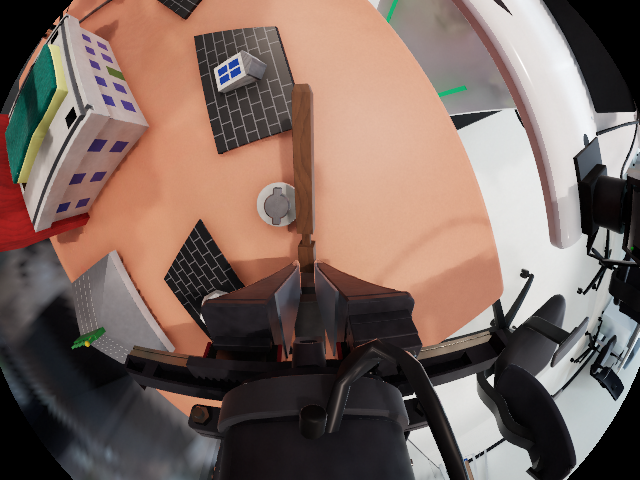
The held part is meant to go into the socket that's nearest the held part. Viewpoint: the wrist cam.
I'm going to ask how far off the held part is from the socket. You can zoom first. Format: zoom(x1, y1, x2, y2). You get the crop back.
zoom(250, 200, 370, 320)
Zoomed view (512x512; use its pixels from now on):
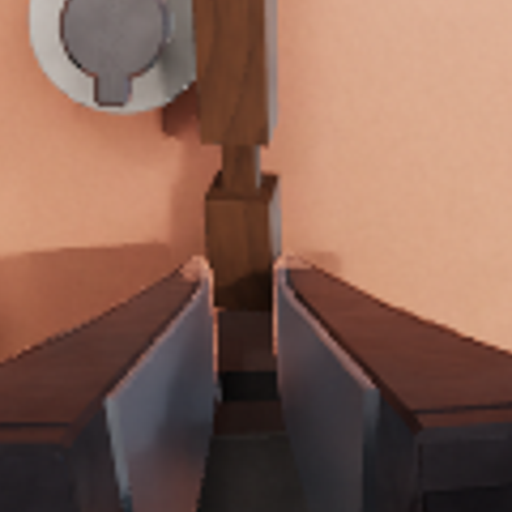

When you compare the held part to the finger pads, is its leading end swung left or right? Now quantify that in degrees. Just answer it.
0 degrees

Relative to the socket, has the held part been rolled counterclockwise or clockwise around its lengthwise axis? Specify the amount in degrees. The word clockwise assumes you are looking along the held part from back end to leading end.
Can't tell exactly from this view: probably between 30 degrees clockwise and 2 degrees counterclockwise. I'd look again from closer, or from another side.

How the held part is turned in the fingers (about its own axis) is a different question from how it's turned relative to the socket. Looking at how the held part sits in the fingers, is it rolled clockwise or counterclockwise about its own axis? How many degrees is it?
Unclear from this view: probably between 30 degrees clockwise and 2 degrees counterclockwise. I'd look again from closer, or from another side.

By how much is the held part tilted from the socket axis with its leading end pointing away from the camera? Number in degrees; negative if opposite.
13

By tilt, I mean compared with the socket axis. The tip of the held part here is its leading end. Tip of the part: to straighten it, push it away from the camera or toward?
Toward

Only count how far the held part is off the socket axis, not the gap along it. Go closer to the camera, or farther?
Closer.

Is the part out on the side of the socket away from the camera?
Yes

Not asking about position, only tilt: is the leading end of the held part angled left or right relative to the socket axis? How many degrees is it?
0 degrees

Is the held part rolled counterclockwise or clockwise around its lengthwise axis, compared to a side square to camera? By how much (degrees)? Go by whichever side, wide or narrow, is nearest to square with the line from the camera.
Unclear from this view: somewhere between 38 degrees clockwise and 6 degrees clockwise. I'd look again from closer, or from another side.
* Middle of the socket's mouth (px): [251, 385]
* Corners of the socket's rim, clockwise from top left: [219, 372], [284, 369], [286, 400], [217, 403]
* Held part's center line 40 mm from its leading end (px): [237, 59]
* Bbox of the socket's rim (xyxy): [217, 369, 286, 403]
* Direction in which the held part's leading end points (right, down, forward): [0.01, 0.88, 0.47]
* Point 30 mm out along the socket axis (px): [242, 209]
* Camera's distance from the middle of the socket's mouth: 16.5 cm
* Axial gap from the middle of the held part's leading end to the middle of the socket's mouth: 14.8 mm
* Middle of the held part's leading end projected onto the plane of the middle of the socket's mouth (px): [251, 376]
